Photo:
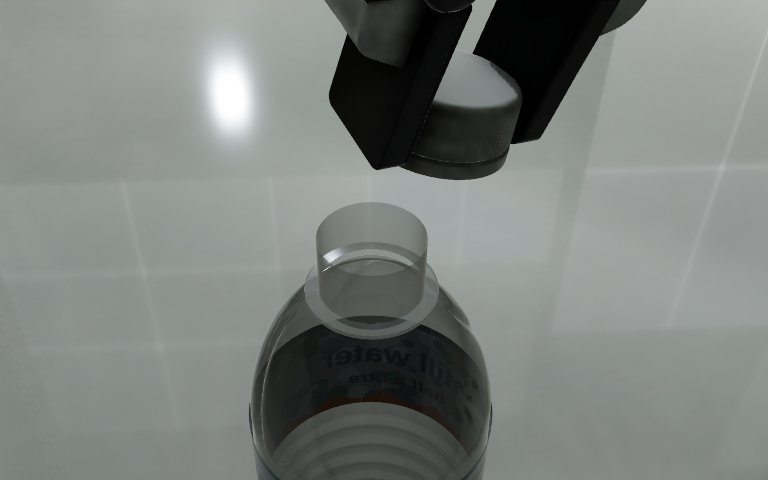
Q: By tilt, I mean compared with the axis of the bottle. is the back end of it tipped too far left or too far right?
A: right
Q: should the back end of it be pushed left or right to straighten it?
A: left
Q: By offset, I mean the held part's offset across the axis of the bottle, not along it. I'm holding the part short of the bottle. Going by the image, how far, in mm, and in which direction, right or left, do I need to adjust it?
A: 12.6 mm, left
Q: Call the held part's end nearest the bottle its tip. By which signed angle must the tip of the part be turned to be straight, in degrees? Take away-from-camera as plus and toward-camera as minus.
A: +5.9°
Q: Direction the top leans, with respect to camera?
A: Away from the camera.
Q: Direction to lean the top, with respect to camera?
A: Toward the camera.
